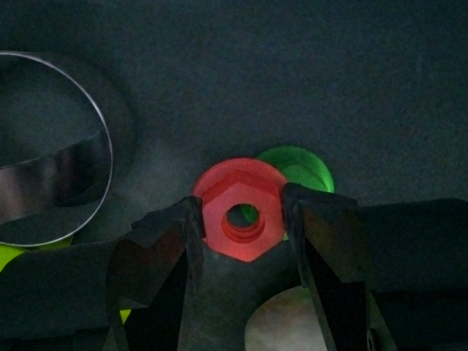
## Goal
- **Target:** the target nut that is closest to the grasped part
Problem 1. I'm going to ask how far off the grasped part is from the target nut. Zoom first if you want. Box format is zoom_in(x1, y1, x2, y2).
zoom_in(60, 60, 350, 350)
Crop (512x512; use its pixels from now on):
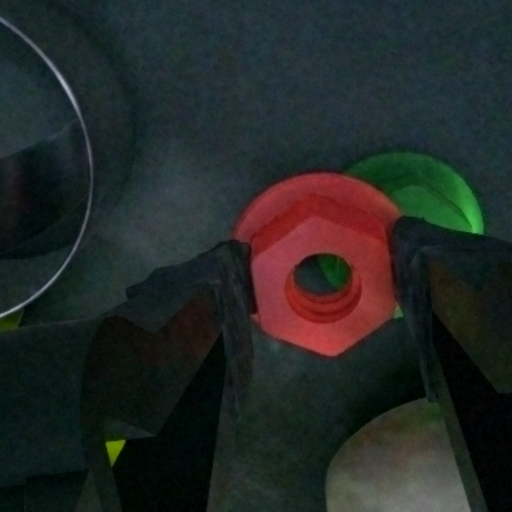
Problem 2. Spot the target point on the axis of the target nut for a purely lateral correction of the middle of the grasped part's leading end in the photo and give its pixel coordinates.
(406, 255)
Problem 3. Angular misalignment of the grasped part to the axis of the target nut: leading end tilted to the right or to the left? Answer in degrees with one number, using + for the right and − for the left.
-0.4
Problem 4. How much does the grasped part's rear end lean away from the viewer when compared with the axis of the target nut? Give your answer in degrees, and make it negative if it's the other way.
4.0
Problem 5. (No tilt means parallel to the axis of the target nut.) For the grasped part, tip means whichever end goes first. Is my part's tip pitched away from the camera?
No.
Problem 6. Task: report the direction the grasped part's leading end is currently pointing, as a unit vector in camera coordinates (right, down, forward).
[-0.01, -0.32, 0.95]
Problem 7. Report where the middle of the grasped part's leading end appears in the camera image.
(321, 259)
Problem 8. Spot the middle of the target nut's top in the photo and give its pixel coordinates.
(405, 253)
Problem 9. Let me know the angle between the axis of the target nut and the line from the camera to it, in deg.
19.3
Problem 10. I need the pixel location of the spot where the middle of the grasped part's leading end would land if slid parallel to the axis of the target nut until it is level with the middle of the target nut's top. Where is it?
(321, 256)
